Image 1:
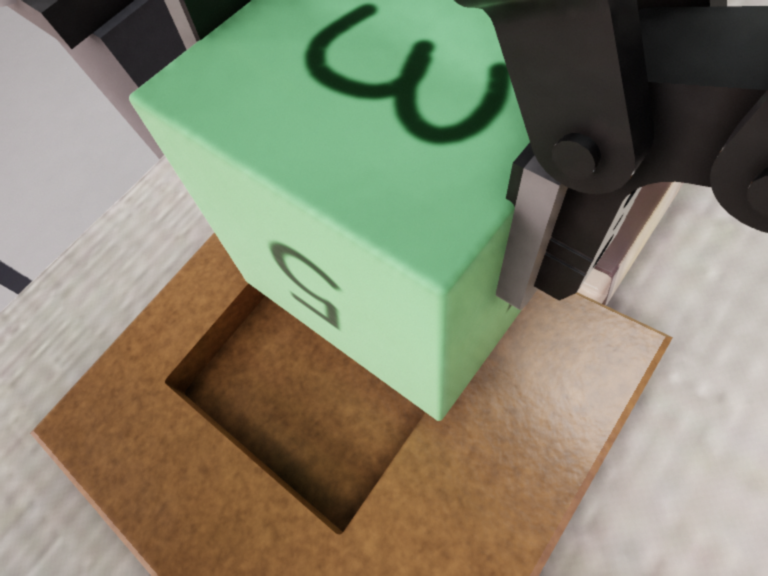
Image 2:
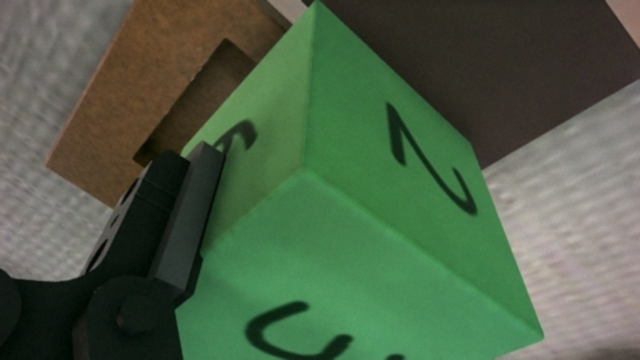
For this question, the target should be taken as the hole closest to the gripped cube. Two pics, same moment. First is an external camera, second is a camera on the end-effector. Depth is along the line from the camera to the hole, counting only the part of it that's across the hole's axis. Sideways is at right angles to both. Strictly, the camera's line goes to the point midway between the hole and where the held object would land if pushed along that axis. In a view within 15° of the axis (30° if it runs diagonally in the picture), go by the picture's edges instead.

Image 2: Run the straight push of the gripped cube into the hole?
Not yet. Swing the gripped cube's tail end 8.1° to the left, pivoting on its leading end. Move the gripped cube 0.0208 m to the left and 0.0267 m further from the camera. Then slide it straight in.
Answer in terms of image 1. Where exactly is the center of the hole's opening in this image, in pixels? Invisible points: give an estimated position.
(323, 346)
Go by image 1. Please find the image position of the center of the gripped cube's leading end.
(410, 257)
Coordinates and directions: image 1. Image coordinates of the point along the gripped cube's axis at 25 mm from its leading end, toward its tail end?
(406, 202)
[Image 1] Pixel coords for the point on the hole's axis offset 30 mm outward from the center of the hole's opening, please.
(281, 296)
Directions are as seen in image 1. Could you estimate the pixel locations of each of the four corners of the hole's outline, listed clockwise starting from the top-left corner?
(311, 210), (497, 307), (339, 536), (163, 381)
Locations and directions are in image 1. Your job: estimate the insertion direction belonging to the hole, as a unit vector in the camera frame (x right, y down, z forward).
[0.23, 0.48, 0.85]
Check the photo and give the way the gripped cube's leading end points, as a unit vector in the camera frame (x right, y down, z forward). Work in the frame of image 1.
[0.09, 0.47, 0.88]
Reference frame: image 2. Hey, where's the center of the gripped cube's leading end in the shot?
(324, 145)
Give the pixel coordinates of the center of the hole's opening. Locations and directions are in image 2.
(252, 166)
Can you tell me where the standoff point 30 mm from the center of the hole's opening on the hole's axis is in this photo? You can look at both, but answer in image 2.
(225, 224)
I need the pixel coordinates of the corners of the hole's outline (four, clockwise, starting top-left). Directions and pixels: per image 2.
(225, 36), (386, 174), (270, 253), (131, 159)
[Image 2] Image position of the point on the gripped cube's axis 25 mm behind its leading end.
(323, 200)
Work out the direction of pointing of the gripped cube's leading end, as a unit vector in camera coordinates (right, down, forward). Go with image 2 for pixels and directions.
[0.03, -0.67, 0.74]
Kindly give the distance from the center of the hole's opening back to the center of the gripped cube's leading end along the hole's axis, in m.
0.0080
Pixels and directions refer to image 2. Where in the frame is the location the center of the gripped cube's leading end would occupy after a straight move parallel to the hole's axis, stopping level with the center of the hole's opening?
(328, 131)
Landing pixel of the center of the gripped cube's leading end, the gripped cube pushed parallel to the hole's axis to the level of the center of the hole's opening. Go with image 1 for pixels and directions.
(415, 271)
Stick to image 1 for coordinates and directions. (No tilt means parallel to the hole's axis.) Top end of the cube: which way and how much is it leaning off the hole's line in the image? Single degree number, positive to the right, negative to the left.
6.8°
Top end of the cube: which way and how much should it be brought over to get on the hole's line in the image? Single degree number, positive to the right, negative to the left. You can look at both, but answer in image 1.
-6.8°
